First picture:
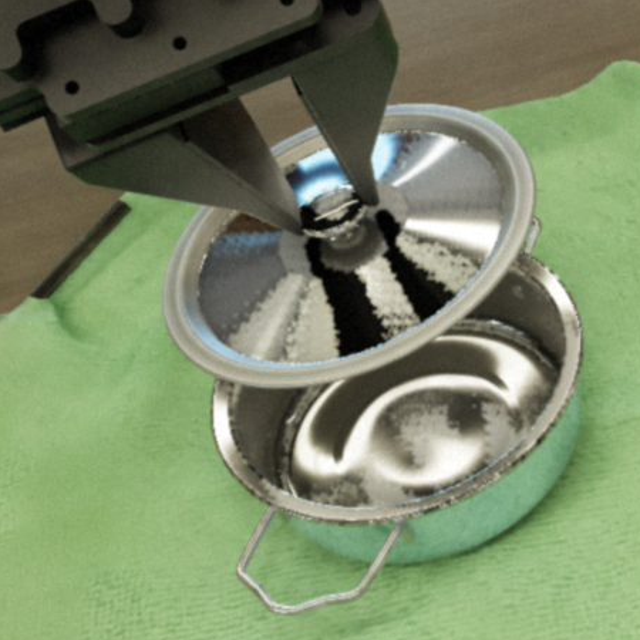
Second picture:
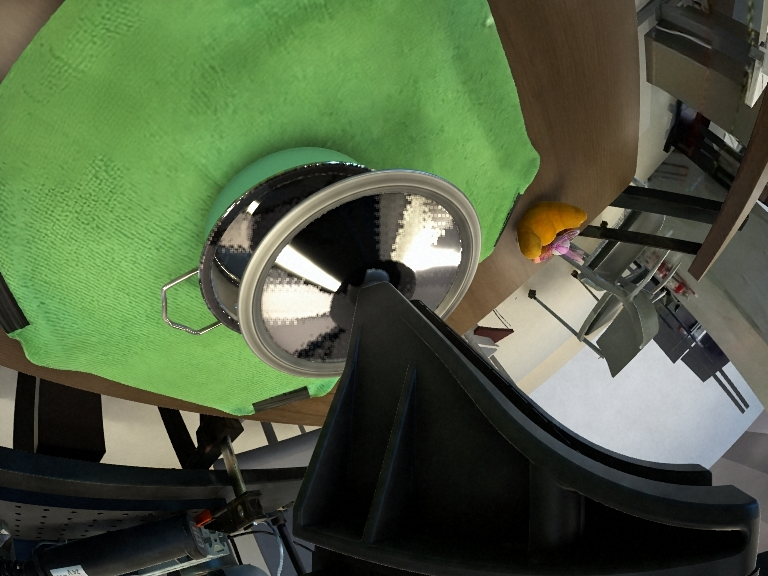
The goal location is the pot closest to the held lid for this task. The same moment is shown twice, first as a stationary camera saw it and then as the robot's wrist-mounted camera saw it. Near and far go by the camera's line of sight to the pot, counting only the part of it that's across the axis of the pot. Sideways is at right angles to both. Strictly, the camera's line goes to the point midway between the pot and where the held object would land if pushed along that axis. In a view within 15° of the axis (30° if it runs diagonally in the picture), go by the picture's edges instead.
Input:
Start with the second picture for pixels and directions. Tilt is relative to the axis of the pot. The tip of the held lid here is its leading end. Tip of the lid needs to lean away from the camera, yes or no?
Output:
No

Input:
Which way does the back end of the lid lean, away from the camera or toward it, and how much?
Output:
Toward the camera, 5 degrees.

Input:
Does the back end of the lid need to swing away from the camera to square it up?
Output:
Yes

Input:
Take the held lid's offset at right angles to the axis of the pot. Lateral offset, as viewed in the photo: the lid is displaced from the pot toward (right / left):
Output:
Right

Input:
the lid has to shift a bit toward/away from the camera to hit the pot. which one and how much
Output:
away, 6 mm

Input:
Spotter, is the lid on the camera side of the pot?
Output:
Yes
